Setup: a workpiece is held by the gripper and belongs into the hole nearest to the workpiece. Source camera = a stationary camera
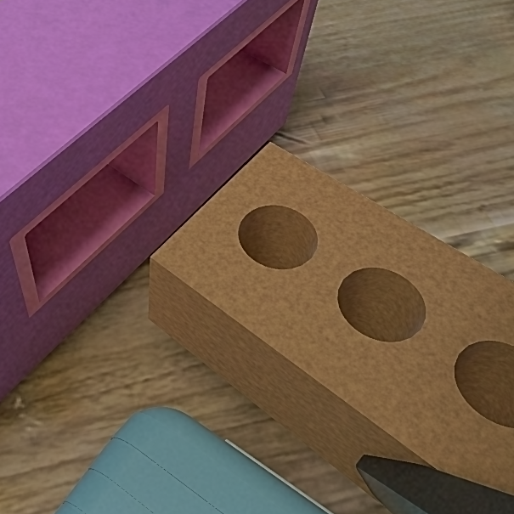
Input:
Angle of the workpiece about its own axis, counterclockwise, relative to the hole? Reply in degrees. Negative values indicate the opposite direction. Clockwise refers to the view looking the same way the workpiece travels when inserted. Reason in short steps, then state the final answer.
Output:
Across its leading end, its midline runs from (149, 289) to (261, 178)
Matched to the hole, that would run from (149, 289) to (261, 178)
So it's rolled about 0°
Answer: 0

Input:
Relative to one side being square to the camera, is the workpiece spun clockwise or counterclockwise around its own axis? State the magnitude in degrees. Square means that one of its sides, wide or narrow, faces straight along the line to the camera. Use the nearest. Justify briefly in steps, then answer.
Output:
Across its leading end, its midline runs from (149, 289) to (261, 178)
Square to the camera, that would run from (156, 304) to (260, 156)
So it's rolled about 31° clockwise
Answer: Clockwise, 31°

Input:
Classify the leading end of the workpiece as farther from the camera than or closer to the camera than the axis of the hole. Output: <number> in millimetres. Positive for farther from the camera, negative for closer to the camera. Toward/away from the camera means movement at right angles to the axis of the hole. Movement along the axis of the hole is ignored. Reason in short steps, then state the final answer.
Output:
Leading end at (208, 231), hole at (97, 213)
Gap along the axis ≈ 26.3 mm
Pushed straight in, it lands at (138, 184)
Its miss has a component of 16.9 px farther from the camera
Scale that way ≈ 1.38 px/mm
Offset = 16.9 / 1.38 = 12.2 mm
Answer: 12.2

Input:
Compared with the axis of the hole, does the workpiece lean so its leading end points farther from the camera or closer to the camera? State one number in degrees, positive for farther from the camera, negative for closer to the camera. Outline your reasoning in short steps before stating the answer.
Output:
If it were straight, the workpiece would be seen about 73° from end-on
It's seen about 73° from end-on
Its back end leans 73 - 73 = 0°
Answer: 0
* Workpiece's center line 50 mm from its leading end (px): (365, 338)
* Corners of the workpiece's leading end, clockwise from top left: (150, 255), (270, 140), (253, 211), (148, 318)
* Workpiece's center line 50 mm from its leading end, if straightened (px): (366, 337)
